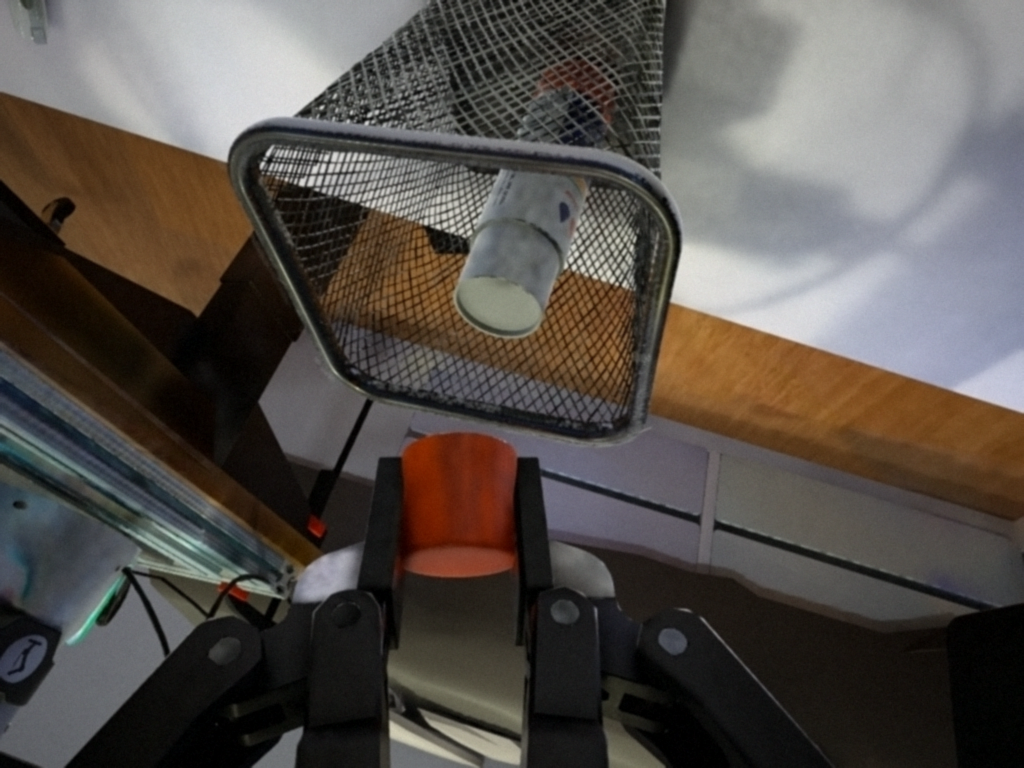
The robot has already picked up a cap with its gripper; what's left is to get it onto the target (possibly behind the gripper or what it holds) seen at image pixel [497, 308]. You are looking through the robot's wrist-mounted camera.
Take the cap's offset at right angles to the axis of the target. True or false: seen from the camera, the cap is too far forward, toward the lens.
False
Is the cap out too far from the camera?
Yes
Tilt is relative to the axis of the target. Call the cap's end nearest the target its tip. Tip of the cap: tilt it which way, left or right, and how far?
17.4° to the right
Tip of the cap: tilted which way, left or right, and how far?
17.4° to the left
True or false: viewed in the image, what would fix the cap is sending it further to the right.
False
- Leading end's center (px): [459, 457]
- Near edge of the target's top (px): [507, 278]
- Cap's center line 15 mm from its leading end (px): [459, 517]
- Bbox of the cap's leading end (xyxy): [401, 431, 517, 479]
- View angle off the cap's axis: 65.9°
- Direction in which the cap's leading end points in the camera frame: [-0.03, -0.86, 0.51]
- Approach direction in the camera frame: [0.26, -0.80, 0.54]
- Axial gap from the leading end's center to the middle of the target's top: 38.5 mm
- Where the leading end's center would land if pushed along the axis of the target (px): [503, 334]
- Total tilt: 17.4°
